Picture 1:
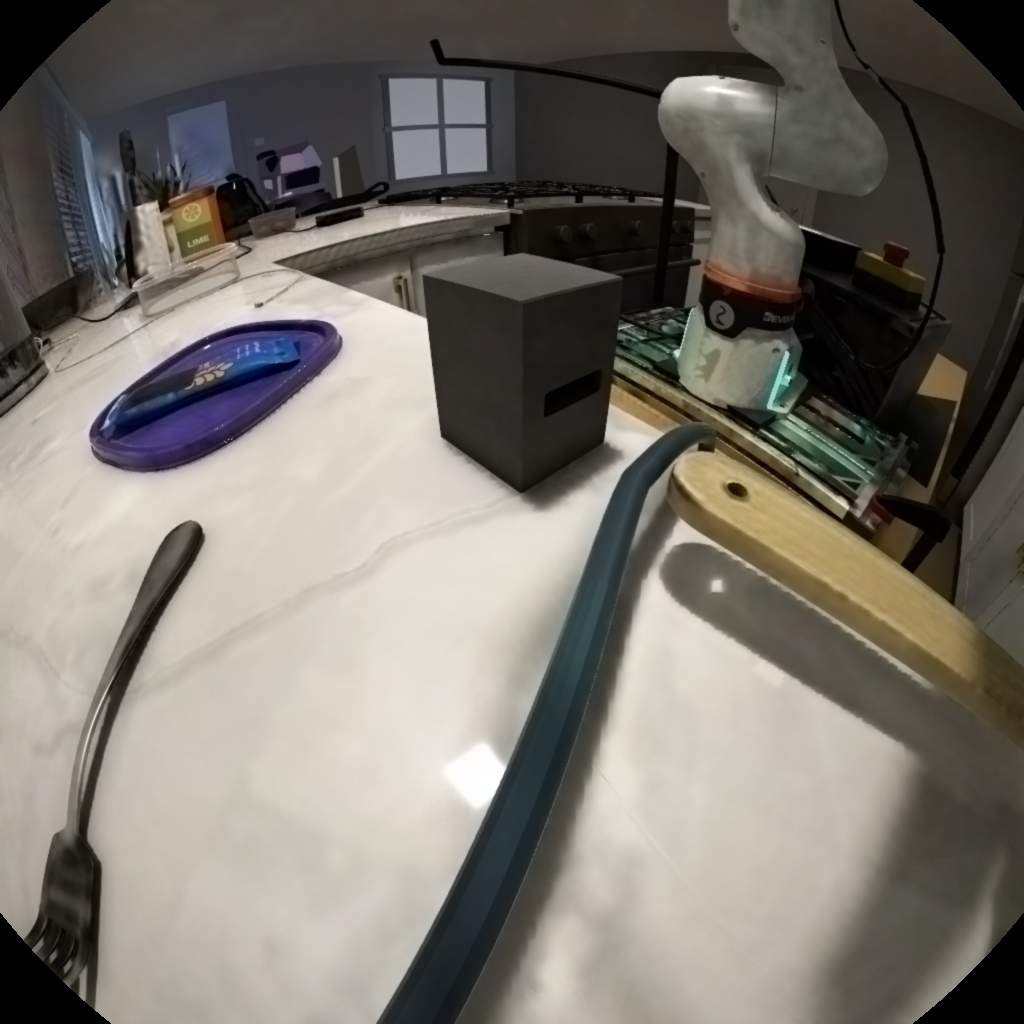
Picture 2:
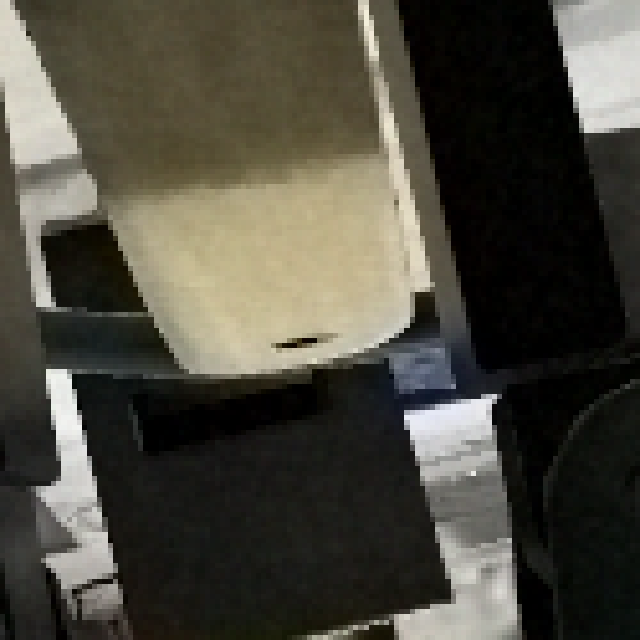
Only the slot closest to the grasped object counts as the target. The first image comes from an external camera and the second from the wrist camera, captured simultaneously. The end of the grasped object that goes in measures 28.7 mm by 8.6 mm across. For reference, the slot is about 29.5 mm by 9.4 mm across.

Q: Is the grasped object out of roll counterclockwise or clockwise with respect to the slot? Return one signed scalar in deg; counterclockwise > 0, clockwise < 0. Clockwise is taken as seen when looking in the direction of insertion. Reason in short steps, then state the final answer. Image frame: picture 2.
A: Across its leading end, its midline runs from [242, 346] to [351, 325]
Matched to the slot, that would run from [243, 349] to [350, 322]
So it's rolled about 3° clockwise
Final answer: -3

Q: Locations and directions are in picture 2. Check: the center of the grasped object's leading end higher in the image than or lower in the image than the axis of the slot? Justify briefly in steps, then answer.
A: Leading end at [297, 335], slot at [230, 403]
Gap along the axis ≈ 46.4 mm
Pushed straight in, it lands at [289, 384]
Its miss has a component of 18.8 px toward the top of the picture
Scale that way ≈ 6.53 px/mm
Offset = 18.8 / 6.53 = 2.9 mm
Final answer: Higher

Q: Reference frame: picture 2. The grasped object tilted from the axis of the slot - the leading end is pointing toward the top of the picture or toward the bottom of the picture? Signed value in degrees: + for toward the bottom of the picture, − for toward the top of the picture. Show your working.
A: Leading end at [297, 335]
50 mm back along its center line: [271, 254]
If it were straight, that would be at [308, 261]
The difference has a component of 7.5 px toward the top of the picture
At about 9.23 px/mm, that's 7.5 / 9.23 = 0.8 mm
Its rear end leans asin(0.8 / 50) = 1° that way, so its leading end points toward the bottom of the picture
Final answer: 1

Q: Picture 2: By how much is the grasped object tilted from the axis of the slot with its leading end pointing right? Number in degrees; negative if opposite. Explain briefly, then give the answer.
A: Leading end at [297, 335]
50 mm back along its center line: [271, 254]
If it were straight, that would be at [308, 261]
The difference has a component of 36.1 px left
At about 9.55 px/mm, that's 36.1 / 9.55 = 3.8 mm
Its rear end leans asin(3.8 / 50) = 4° that way, so its leading end points right
Final answer: 4
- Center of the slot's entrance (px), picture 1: [574, 392]
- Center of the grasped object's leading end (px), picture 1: [675, 468]
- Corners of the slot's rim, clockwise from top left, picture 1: [544, 394], [602, 368], [599, 390], [543, 418]
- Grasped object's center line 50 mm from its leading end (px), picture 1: [828, 562]
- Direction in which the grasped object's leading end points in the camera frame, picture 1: [-0.72, -0.50, 0.48]
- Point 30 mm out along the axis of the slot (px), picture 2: [228, 375]
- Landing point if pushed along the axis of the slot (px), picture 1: [555, 402]

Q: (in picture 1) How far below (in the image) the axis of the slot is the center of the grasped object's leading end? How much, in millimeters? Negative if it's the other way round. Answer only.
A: 6.1

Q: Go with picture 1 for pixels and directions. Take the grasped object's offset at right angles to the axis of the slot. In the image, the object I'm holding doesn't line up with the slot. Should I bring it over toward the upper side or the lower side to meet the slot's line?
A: upper
